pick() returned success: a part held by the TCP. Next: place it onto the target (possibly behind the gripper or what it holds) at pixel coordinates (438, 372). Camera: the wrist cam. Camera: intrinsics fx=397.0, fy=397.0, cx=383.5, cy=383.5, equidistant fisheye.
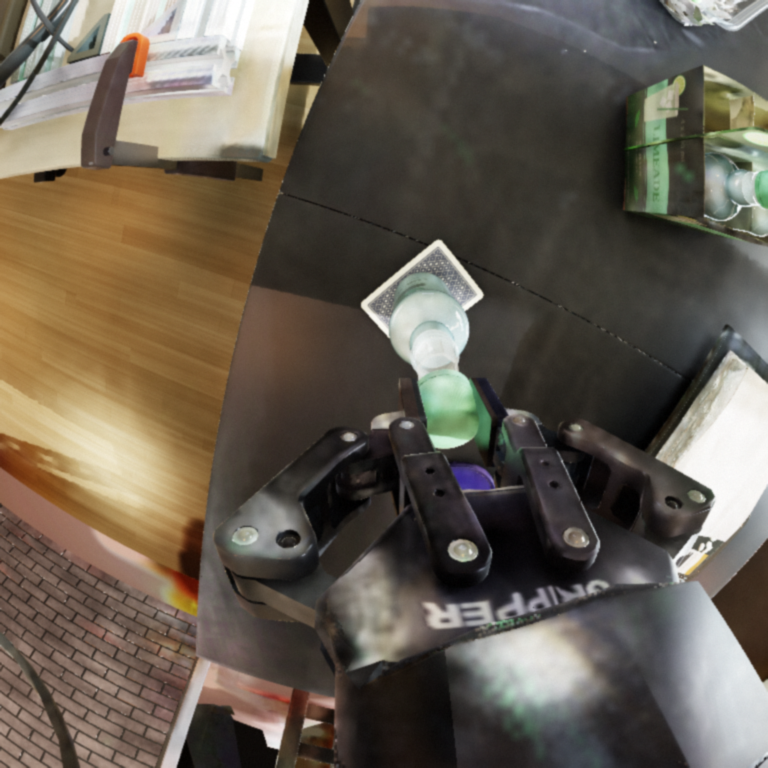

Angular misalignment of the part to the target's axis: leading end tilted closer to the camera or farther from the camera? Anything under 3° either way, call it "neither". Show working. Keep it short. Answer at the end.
If it were straight, the part would be seen about 26° from end-on
It's seen about 45° from end-on
Its rear end leans 45 - 26 = 19° farther from the camera, so its leading end points closer to the camera
Final answer: Closer
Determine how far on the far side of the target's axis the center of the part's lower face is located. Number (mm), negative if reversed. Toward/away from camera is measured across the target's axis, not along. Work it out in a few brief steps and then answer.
Leading end at [441, 390], target at [438, 372]
Gap along the axis ≈ 15.4 mm
Pushed straight on, it lands at [438, 376]
Its miss has a component of 3.8 px farther from the camera
Scale that way ≈ 1.96 px/mm
Offset = 3.8 / 1.96 = 1.9 mm
Final answer: +1.9
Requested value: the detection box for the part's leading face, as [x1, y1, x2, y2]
[413, 368, 469, 410]
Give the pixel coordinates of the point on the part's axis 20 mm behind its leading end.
[448, 425]
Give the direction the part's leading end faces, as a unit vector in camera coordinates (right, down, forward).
[-0.03, -0.68, 0.73]
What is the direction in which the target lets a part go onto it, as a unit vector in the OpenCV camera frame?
[0.04, -0.42, 0.91]
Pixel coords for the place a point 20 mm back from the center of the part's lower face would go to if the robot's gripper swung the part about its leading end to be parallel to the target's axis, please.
[446, 412]
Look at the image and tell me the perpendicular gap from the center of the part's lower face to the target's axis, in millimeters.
1.9 mm
